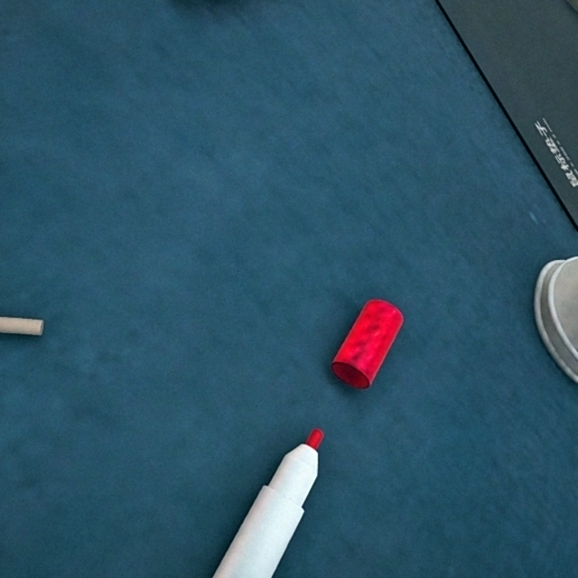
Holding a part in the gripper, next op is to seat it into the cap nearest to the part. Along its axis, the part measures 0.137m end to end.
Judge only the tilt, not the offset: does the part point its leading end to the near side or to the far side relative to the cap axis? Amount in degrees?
1° to the near side
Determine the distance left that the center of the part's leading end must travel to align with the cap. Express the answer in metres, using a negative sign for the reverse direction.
0.000
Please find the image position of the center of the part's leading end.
(319, 430)
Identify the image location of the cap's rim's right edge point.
(366, 385)
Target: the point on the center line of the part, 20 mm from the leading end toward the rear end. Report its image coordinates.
(290, 486)
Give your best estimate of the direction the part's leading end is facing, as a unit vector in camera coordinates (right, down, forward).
[0.49, -0.72, 0.49]
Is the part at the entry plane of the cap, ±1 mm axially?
No
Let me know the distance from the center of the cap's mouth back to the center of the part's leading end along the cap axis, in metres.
0.023
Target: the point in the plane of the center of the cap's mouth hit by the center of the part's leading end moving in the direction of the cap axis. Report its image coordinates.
(349, 375)
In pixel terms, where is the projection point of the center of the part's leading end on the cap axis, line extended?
(319, 431)
